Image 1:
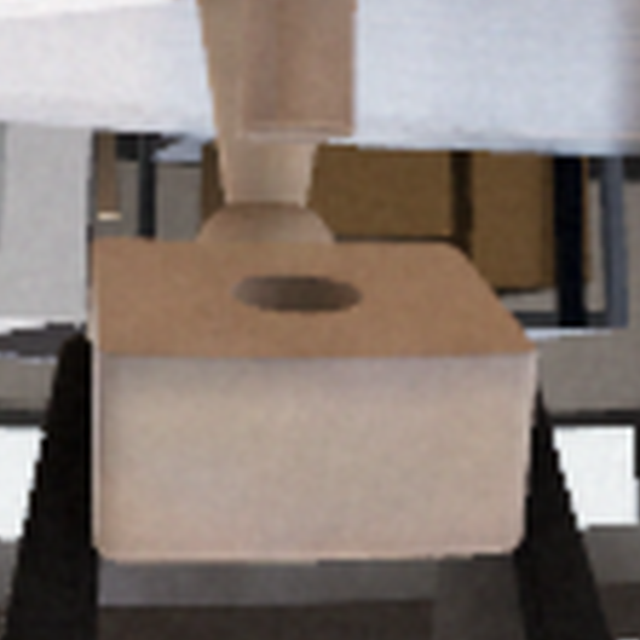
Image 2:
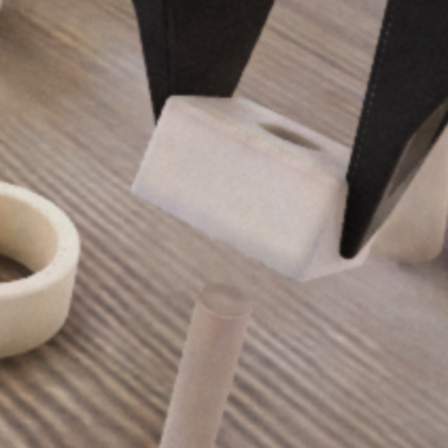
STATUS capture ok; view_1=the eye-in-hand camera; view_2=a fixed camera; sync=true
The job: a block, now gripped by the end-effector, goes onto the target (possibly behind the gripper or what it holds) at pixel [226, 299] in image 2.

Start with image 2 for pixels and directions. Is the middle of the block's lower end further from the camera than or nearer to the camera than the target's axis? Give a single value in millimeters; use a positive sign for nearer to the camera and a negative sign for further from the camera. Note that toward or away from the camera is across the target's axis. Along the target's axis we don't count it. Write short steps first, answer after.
Image 2: leading end at (249, 229), target at (226, 299)
Image 1: leading end at (298, 293), target at (296, 136)
Let g be the gap along the axis, d the offset away from image 2's camera, and s the offset to the right in image 2
s ≈ 0.7 mm
In image 2 it looks 11.1 mm out along the axis: 0.81 g + 0.59 d = 11.1
In image 1 it looks 11.8 mm out along the axis: 0.99 g + 0.15 d + 0.04 s = 11.8
Solving: g = 11.4 mm, d = 3.1 mm
=> -3.1
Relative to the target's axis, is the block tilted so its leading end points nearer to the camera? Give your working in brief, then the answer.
If it were straight, the block would be seen about 57° from end-on
It's seen about 76° from end-on
Its back end leans 76 - 57 = 19° further from the camera, so its leading end points nearer to the camera
=> Yes
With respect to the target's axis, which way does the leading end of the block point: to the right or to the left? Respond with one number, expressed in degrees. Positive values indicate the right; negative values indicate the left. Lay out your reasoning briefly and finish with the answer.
Leading end at (249, 229)
10 mm back along its center line: (274, 169)
If it were straight, that would be at (263, 174)
The difference has a component of 9.2 px to the right
At about 6.7 px/mm, that's 9.2 / 6.7 = 1.4 mm
Its back end leans asin(1.4 / 10) = 8° that way, so its leading end points to the left
=> -8
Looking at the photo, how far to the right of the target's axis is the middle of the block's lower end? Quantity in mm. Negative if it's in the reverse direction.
0.7
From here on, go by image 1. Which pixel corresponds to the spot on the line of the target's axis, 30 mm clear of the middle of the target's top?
(295, 544)
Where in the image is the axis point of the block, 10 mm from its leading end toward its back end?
(292, 417)
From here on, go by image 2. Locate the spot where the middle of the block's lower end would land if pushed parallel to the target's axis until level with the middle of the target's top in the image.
(233, 288)
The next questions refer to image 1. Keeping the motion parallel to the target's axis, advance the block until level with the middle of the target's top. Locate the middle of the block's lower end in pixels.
(298, 143)
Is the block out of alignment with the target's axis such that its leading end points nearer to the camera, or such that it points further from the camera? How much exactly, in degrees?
21 degrees nearer
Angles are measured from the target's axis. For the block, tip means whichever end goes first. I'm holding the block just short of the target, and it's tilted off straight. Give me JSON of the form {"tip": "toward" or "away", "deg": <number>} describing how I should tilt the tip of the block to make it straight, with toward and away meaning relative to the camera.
{"tip": "away", "deg": 21}
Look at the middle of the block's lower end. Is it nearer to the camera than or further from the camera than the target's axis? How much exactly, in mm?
3.2 mm further
